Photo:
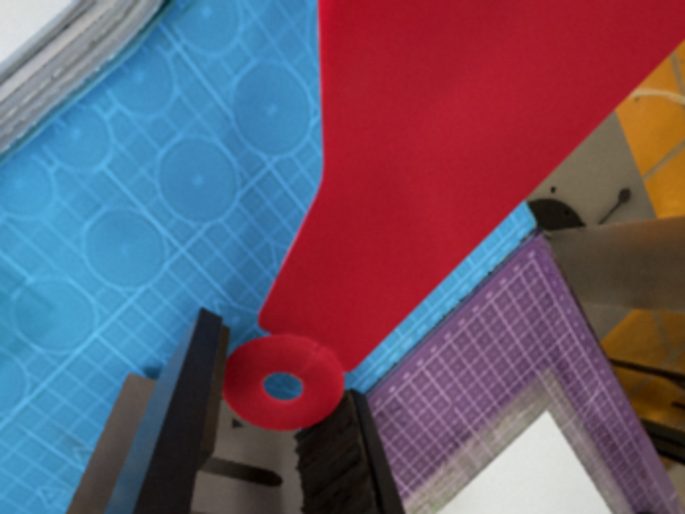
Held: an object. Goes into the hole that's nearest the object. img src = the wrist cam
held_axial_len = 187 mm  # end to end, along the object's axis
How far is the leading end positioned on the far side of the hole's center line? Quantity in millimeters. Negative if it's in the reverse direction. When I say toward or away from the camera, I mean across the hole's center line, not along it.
2.2
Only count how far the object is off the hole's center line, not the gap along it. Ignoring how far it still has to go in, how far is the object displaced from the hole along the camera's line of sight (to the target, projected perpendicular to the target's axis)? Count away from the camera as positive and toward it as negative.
+2.2 mm
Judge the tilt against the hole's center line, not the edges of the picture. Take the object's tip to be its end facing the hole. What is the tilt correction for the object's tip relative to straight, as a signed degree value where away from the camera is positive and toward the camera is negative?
+3°
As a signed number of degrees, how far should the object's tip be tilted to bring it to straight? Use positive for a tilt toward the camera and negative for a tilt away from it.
-3°
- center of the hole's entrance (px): (232, 469)
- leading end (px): (260, 426)
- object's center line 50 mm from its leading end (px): (334, 302)
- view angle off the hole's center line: 39°
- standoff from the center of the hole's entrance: 23.3 mm
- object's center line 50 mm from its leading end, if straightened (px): (331, 305)
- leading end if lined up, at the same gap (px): (255, 429)
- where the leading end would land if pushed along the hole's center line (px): (236, 466)
